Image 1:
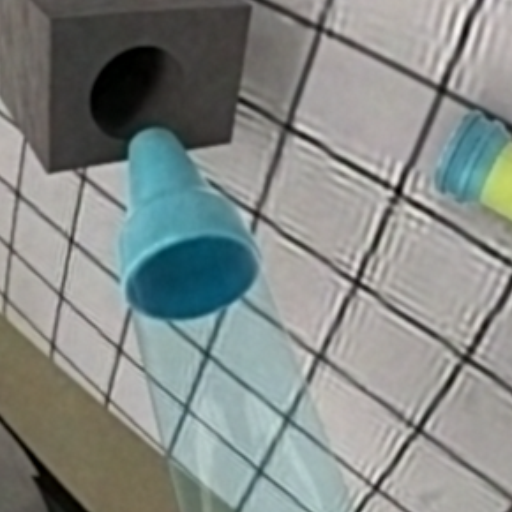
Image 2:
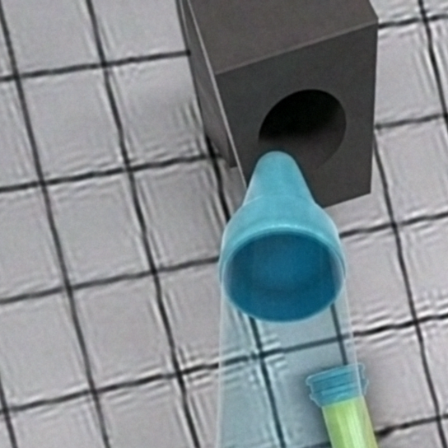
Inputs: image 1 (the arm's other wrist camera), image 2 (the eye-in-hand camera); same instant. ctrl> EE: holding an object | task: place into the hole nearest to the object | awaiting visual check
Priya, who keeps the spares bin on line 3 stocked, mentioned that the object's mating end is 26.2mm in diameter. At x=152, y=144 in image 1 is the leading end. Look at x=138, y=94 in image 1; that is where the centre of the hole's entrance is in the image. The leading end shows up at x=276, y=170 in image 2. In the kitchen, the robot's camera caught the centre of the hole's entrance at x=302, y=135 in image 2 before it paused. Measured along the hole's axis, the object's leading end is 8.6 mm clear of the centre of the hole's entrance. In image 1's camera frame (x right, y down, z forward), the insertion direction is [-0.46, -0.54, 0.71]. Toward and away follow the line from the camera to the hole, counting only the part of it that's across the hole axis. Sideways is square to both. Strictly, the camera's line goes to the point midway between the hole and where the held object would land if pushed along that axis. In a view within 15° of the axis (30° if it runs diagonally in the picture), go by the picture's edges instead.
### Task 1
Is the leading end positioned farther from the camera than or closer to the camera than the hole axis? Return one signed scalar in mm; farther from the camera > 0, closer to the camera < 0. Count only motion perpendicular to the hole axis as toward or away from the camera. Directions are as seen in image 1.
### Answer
9

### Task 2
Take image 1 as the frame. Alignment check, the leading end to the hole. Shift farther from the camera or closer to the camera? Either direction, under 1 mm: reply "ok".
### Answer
closer

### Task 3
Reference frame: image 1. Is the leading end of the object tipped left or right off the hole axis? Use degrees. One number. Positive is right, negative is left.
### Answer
16.9

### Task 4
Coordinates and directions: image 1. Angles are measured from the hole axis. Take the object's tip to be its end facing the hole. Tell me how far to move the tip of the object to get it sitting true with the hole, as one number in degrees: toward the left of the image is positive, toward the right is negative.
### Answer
16.9°
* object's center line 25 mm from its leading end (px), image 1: x=173, y=212
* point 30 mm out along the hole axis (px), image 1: x=192, y=147
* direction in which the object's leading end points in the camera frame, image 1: [-0.23, -0.72, 0.66]
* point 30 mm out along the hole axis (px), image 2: x=332, y=213
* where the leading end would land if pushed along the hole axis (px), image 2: x=269, y=149
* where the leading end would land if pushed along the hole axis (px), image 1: x=138, y=129
